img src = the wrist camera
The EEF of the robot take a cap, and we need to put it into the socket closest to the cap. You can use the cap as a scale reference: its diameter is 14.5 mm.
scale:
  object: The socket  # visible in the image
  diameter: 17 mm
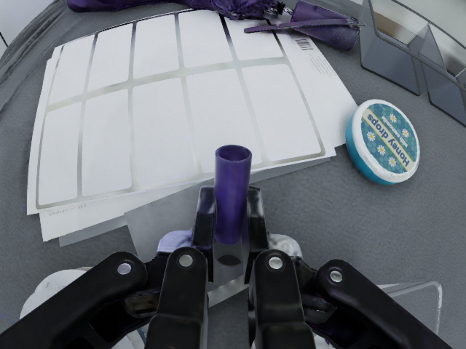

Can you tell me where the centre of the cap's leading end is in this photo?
(228, 234)
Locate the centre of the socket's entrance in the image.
(230, 249)
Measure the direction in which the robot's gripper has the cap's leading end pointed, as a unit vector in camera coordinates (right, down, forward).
[-0.06, 0.83, 0.55]
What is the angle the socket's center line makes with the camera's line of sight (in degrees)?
24
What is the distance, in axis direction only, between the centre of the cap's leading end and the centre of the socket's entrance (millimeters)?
3.1
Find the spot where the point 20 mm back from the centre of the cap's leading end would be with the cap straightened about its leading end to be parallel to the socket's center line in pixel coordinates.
(229, 212)
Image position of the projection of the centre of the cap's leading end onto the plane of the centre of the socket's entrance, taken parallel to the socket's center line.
(228, 236)
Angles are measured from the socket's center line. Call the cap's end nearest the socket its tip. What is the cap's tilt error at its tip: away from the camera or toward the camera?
The tip is off by 14° toward the camera.
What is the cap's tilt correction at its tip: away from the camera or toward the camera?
The tip needs 14° away from the camera.
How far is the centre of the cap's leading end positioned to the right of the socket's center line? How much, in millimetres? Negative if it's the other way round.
-1.7
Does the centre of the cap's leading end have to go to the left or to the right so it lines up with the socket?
right
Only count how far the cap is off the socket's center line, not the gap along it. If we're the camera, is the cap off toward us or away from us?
away from us
